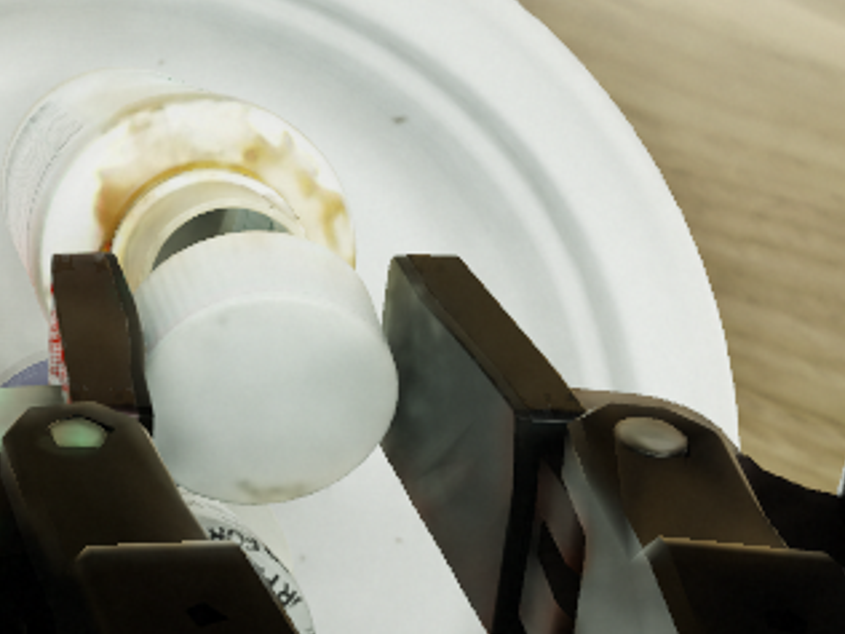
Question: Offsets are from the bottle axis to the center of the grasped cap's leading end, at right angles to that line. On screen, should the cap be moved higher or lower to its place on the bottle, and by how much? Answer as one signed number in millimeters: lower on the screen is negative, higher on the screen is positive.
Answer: +1.2 mm

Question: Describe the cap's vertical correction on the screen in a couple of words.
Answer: Move it up

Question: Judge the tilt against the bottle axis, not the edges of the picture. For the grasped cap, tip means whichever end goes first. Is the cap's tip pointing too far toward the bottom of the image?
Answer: No

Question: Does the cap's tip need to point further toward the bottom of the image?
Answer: Yes

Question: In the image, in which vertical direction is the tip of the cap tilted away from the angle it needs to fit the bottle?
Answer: Up

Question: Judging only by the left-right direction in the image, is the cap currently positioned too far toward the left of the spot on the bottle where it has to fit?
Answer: Yes
